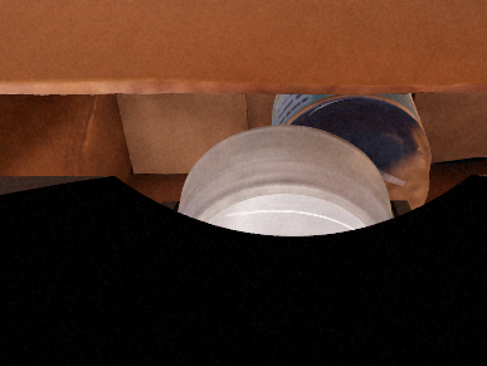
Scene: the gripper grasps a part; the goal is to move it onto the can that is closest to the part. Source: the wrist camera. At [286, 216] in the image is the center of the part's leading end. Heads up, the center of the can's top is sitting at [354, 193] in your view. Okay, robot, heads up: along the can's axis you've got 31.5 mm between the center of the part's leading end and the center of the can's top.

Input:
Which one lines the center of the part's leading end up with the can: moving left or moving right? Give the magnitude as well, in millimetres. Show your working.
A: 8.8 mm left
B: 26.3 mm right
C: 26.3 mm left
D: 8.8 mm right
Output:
Leading end at [286, 216], can at [354, 193]
Gap along the axis ≈ 31.5 mm
Pushed straight on, it lands at [285, 162]
Its miss has a component of 65.6 px left
Scale that way ≈ 2.49 px/mm
Offset = 65.6 / 2.49 = 26.3 mm
Answer: B

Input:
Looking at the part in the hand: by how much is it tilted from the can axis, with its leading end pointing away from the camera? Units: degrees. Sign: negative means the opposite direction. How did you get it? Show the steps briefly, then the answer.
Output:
Leading end at [286, 216]
10 mm back along its center line: [286, 235]
If it were straight, that would be at [286, 236]
The difference has a component of 1.0 px closer to the camera
At about 2.18 px/mm, that's 1.0 / 2.18 = 0.5 mm
Its tail end leans asin(0.5 / 10) = 3° that way, so its leading end points farther from the camera
Answer: 3

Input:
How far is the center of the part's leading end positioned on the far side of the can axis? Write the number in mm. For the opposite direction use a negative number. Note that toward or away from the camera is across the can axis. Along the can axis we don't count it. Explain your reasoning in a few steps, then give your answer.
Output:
Leading end at [286, 216], can at [354, 193]
Gap along the axis ≈ 31.5 mm
Pushed straight on, it lands at [285, 162]
Its miss has a component of 36.9 px closer to the camera
Scale that way ≈ 1.97 px/mm
Offset = 36.9 / 1.97 = 18.7 mm
Answer: -18.7

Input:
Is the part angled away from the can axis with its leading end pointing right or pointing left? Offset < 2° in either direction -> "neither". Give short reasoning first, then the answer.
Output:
Leading end at [286, 216]
10 mm back along its center line: [286, 235]
If it were straight, that would be at [286, 236]
The difference has a component of 0.1 px left
At about 3.02 px/mm, that's 0.1 / 3.02 = 0.0 mm
Its tail end leans asin(0.0 / 10) = 0° that way
Answer: neither

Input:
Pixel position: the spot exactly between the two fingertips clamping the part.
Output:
[286, 224]

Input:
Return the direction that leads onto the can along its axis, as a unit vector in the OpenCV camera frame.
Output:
[-0.05, -0.70, 0.71]

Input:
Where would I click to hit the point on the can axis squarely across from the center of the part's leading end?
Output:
[363, 247]
